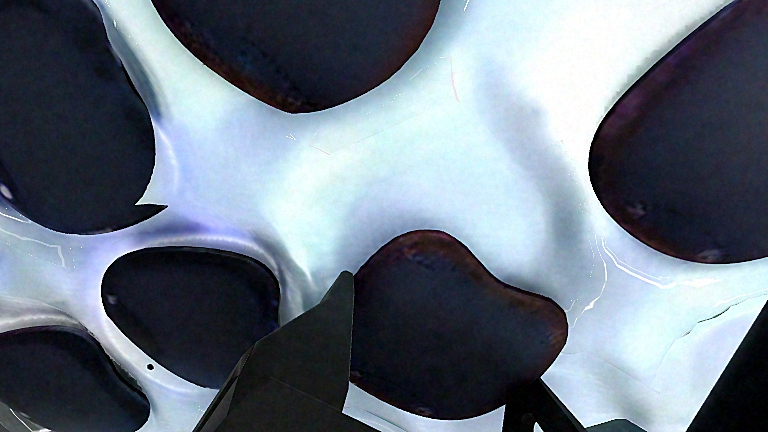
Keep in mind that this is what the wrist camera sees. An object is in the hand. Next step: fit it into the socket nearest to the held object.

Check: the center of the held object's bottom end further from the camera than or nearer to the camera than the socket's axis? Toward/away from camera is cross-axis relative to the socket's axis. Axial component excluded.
further

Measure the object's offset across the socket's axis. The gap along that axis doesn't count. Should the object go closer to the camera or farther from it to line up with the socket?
Closer

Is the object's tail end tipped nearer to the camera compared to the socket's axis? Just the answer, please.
yes

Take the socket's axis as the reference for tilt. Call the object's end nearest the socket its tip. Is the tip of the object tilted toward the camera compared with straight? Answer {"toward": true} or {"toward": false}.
{"toward": false}

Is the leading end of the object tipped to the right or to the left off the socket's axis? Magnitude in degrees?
left, 1°

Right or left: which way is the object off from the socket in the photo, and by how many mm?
Left, 1 mm

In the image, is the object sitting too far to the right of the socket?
No

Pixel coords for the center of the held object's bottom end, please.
[438, 333]

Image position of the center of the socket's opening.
[442, 264]

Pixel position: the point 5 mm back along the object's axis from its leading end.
[437, 343]

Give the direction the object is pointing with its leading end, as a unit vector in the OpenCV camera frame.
[0.11, -0.50, 0.86]

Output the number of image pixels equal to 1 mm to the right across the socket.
3.0

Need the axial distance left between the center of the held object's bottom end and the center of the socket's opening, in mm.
5 mm

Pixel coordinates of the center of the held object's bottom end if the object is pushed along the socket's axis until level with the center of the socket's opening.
[438, 322]

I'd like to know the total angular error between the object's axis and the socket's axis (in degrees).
2°
